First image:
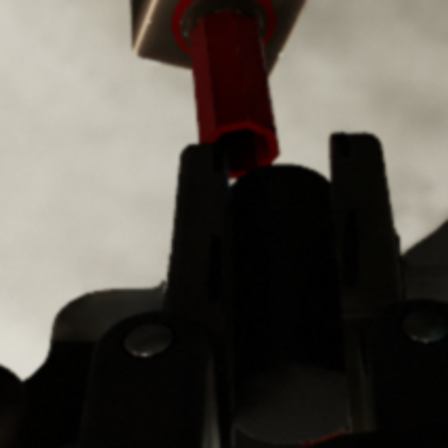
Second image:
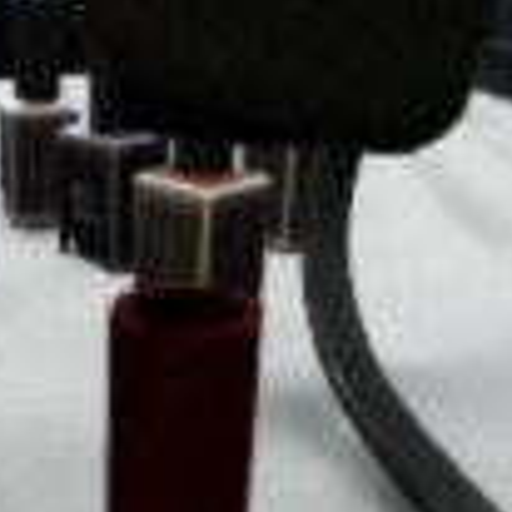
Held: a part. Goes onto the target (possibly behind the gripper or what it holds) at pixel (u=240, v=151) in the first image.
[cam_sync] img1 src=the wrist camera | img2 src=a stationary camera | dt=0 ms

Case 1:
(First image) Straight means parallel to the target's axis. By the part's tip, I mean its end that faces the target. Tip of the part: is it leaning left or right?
Right.
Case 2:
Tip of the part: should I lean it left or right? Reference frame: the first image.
Left.
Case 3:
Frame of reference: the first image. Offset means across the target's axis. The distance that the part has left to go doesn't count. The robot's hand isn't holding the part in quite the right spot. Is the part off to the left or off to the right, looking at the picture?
It's off to the right.
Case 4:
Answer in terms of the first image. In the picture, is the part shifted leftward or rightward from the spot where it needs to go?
It's shifted rightward.
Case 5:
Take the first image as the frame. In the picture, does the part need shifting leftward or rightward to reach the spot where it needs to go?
It needs shifting leftward.
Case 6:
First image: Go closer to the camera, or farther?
Farther.
